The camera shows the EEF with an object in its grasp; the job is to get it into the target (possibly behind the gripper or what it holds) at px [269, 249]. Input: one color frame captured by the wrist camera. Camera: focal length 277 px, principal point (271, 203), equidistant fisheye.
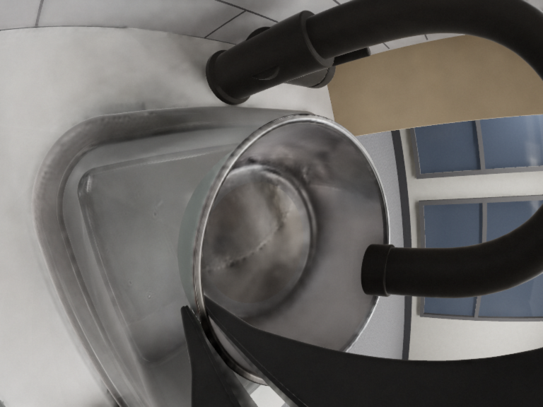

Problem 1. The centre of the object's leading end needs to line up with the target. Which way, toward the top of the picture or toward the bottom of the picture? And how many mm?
2.7 mm down
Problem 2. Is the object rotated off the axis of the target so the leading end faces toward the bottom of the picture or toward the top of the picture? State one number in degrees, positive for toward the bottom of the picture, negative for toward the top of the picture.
-4
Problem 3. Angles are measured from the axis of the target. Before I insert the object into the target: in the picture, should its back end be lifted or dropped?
Lifted
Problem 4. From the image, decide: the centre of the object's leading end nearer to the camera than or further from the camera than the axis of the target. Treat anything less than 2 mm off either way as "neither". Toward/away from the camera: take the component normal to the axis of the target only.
nearer
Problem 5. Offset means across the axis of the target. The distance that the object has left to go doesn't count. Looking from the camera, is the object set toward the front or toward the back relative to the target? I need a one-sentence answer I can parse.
It is set toward the front.
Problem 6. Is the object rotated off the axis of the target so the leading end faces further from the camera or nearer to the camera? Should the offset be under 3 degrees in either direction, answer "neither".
further
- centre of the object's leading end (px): (259, 243)
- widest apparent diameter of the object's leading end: 156 px
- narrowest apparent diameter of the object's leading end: 128 px
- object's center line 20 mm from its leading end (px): (283, 248)
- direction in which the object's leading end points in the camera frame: [-0.63, 0.00, 0.77]
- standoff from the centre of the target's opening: 12.2 mm
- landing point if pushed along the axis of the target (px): (243, 242)
